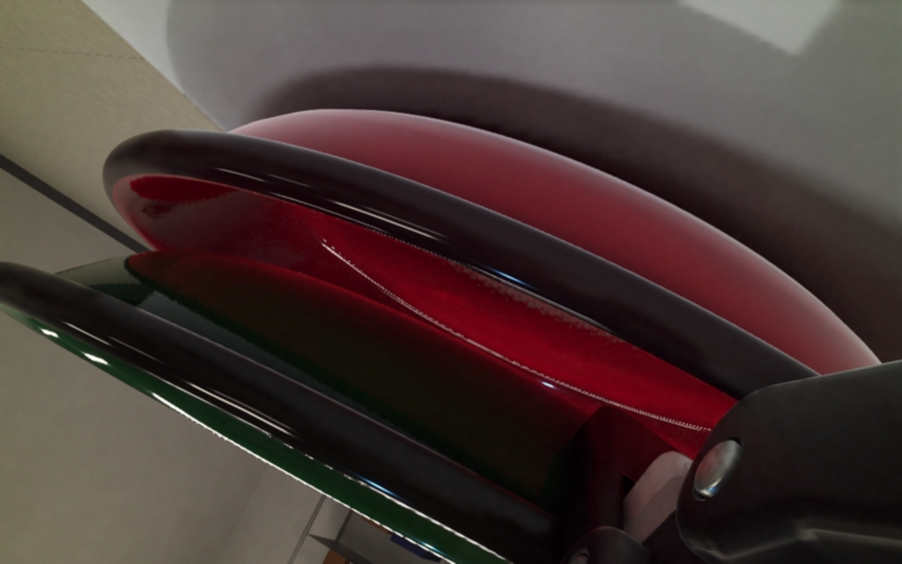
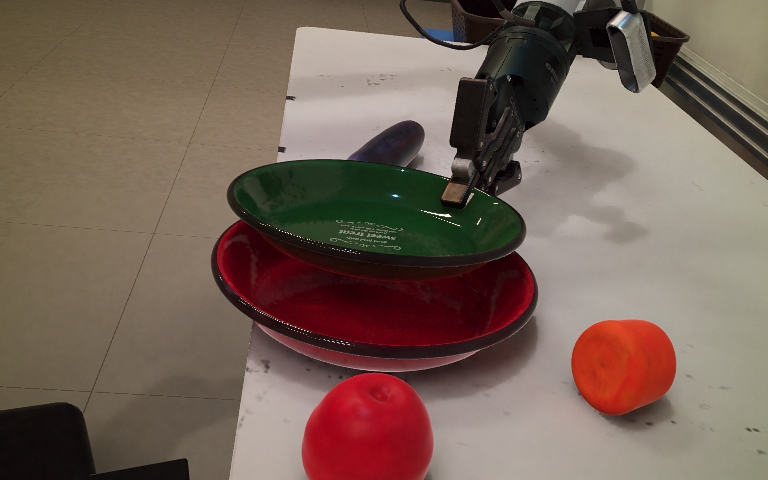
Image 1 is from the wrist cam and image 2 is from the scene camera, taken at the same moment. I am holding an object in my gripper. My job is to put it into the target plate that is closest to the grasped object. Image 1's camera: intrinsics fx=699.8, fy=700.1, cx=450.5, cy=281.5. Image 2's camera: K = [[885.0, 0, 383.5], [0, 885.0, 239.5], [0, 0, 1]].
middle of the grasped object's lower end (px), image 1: [447, 418]
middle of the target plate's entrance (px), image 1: [493, 406]
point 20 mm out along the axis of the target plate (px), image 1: [465, 468]
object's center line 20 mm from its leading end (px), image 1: [414, 484]
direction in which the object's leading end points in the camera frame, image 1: [0.45, -0.83, 0.34]
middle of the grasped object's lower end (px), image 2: [373, 240]
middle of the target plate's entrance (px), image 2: [377, 261]
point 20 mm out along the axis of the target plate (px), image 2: [380, 238]
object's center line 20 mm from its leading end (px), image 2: [376, 215]
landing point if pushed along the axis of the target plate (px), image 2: [371, 252]
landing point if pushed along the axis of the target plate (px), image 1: [463, 385]
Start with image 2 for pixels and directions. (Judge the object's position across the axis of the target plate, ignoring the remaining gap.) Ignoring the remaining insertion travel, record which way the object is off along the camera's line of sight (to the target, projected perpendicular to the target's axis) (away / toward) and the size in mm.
Away, 15 mm
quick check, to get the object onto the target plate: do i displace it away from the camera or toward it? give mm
toward the camera, 15 mm
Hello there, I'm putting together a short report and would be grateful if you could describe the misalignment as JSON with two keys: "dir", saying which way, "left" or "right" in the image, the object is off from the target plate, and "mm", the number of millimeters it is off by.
{"dir": "left", "mm": 5}
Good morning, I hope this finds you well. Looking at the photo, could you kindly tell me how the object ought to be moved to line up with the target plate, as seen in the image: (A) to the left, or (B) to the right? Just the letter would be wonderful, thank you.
B
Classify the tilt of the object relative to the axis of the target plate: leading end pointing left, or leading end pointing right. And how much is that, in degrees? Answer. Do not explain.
1 degree left
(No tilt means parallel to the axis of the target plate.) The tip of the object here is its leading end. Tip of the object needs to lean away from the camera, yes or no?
Yes
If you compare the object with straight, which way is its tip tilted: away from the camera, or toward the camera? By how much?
Toward the camera, 5 degrees
